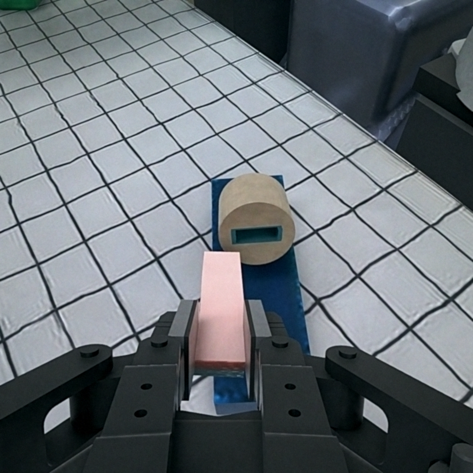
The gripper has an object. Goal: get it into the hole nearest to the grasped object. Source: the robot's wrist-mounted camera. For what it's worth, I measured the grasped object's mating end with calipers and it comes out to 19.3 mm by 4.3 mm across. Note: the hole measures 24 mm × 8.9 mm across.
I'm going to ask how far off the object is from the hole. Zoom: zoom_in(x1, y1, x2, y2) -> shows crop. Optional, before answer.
zoom_in(150, 190, 330, 370)
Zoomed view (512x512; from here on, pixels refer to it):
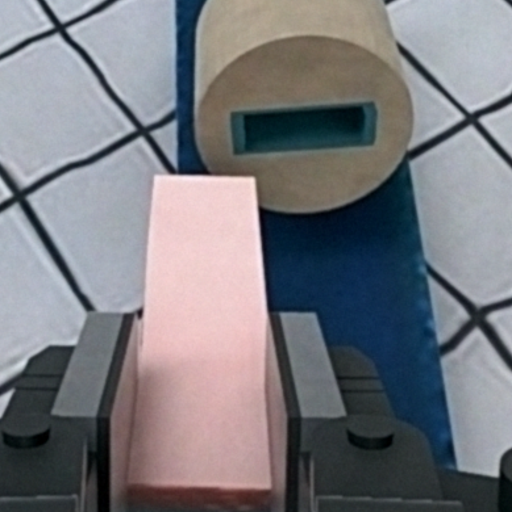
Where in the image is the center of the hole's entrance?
(304, 128)
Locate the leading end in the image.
(204, 183)
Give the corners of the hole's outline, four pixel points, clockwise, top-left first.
(241, 114), (365, 105), (365, 142), (244, 151)
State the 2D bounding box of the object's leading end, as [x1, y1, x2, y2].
[154, 174, 255, 192]
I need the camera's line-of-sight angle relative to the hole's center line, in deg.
35
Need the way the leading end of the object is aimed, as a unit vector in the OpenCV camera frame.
[-0.02, -0.53, 0.85]
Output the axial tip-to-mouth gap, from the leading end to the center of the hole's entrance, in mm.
11.8
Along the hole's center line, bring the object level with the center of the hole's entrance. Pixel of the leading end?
(205, 147)
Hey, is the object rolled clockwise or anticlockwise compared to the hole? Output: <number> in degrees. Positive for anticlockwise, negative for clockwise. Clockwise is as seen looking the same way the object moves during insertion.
-6
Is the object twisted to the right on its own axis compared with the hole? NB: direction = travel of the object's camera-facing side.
yes
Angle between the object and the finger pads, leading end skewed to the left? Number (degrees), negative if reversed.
0
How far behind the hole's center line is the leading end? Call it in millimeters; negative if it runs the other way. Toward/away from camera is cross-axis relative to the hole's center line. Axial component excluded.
+3.1
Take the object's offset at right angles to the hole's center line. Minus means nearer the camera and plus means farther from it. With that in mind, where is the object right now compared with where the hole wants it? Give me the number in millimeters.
+3.1 mm
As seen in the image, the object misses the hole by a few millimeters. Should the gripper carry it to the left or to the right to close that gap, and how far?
To the right, 19.7 mm
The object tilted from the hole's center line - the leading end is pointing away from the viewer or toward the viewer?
away
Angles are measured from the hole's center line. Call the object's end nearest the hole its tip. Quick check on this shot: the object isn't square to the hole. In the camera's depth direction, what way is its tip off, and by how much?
Away from the camera, 3°
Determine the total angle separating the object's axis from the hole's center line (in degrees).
3
